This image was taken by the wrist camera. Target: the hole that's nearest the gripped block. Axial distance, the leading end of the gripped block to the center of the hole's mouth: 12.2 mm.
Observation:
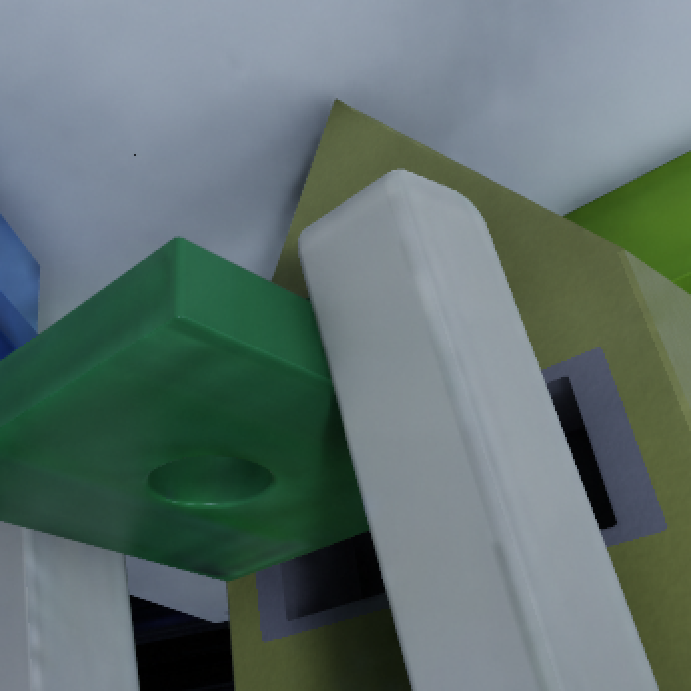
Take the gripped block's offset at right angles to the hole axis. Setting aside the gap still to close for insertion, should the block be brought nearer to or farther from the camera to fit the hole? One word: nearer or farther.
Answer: nearer
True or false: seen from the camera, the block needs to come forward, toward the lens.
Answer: True
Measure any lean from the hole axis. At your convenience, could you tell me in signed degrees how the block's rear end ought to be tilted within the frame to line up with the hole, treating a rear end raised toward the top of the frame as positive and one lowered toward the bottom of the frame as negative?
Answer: -3°
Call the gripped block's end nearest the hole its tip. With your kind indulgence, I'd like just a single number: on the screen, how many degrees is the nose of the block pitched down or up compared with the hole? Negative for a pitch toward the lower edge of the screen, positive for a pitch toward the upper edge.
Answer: -3°
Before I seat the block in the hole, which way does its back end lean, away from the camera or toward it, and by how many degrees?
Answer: Away from the camera, by 4 degrees.
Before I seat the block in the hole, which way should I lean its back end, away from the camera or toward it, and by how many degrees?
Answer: Toward the camera, by 4 degrees.
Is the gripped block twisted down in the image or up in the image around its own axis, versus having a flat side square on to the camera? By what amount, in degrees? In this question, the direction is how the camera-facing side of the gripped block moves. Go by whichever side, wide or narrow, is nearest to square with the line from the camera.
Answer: up, 33°
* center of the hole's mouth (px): (417, 506)
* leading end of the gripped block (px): (354, 468)
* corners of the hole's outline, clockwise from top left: (272, 493), (568, 375), (618, 525), (286, 621)
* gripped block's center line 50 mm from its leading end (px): (91, 367)
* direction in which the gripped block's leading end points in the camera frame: [0.75, 0.43, 0.50]
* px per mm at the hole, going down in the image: 6.6
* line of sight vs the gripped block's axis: 44°
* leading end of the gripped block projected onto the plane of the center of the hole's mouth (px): (402, 482)
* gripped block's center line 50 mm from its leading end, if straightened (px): (98, 394)
